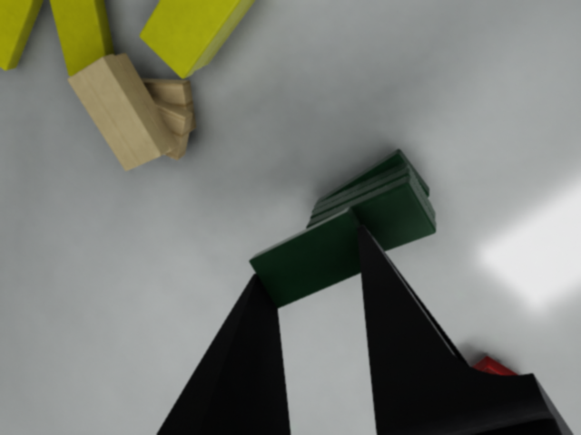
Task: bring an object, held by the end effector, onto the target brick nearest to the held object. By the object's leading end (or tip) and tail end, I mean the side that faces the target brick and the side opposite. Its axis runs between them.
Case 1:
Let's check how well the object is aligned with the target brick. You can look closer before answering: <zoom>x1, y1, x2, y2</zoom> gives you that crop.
<zoom>160, 85, 510, 435</zoom>
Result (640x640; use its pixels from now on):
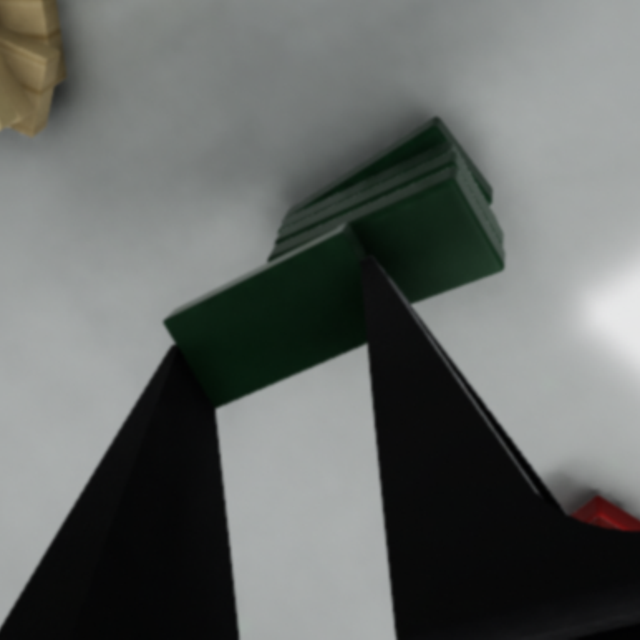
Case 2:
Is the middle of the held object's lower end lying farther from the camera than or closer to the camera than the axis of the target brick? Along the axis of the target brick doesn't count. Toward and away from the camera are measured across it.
Farther
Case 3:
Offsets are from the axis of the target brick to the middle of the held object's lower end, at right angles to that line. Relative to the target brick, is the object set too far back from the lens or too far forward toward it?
Too far back from the lens, 14 mm.
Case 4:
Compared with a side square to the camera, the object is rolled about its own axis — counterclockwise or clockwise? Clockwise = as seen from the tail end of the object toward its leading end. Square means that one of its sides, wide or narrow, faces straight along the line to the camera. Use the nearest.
Clockwise
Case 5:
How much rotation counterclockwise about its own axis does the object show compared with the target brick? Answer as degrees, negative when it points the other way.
1
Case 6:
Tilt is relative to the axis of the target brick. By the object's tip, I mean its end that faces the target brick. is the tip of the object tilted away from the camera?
yes
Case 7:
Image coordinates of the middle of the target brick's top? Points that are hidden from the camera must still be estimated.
(379, 266)
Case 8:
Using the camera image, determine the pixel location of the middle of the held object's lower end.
(283, 313)
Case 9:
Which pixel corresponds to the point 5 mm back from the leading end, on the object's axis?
(277, 322)
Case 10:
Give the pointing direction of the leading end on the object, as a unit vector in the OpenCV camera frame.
[0.29, -0.29, 0.91]
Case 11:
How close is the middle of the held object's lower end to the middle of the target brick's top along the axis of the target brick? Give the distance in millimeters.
7 mm
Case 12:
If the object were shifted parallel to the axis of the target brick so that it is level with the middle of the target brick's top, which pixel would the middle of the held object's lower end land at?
(291, 295)
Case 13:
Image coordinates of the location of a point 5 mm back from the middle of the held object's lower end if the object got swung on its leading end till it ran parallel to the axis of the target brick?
(276, 327)
